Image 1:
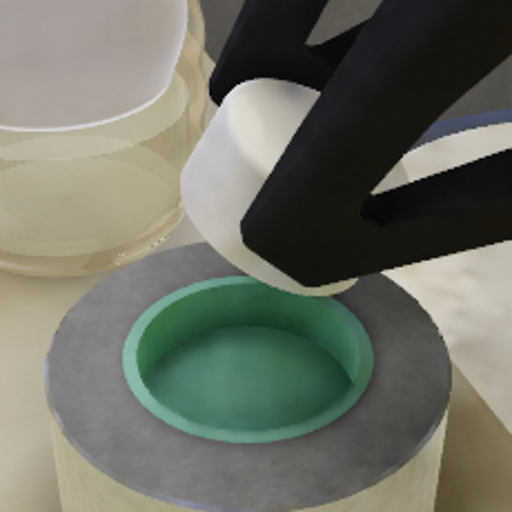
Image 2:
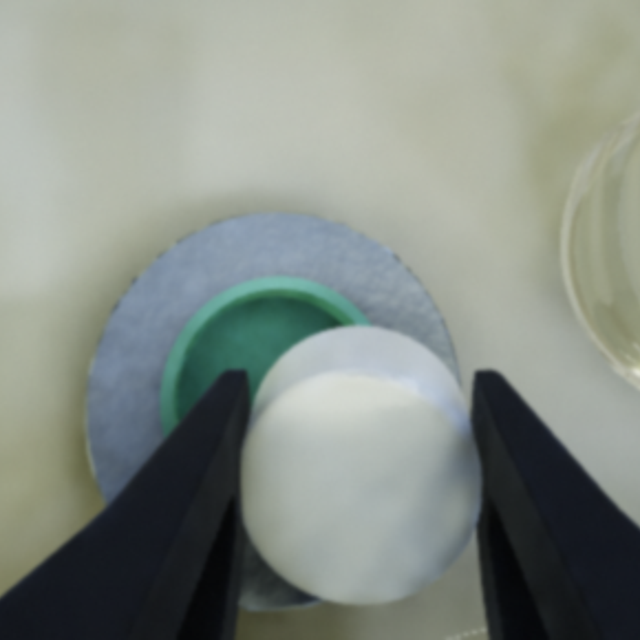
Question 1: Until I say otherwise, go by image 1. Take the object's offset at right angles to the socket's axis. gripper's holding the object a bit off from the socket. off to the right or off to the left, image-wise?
to the right

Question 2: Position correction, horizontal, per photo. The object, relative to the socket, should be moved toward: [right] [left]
Left

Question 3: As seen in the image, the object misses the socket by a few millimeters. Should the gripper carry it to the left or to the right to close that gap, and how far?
To the left, 4 mm

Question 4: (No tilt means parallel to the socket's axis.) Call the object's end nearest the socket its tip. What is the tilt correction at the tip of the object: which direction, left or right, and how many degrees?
Right, 26°

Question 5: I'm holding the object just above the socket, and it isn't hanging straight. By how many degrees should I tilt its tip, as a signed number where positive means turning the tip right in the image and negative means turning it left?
26°

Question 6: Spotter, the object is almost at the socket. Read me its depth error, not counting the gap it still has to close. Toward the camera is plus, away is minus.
-11 mm

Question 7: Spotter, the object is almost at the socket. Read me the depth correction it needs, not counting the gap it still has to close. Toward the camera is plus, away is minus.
+11 mm

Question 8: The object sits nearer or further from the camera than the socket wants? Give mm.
Further, 11 mm.

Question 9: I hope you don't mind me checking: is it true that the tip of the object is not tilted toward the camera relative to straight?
Yes

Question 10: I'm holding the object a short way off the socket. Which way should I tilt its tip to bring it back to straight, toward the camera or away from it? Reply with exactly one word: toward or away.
toward

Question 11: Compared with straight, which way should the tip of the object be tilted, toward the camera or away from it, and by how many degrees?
Toward the camera, 5°
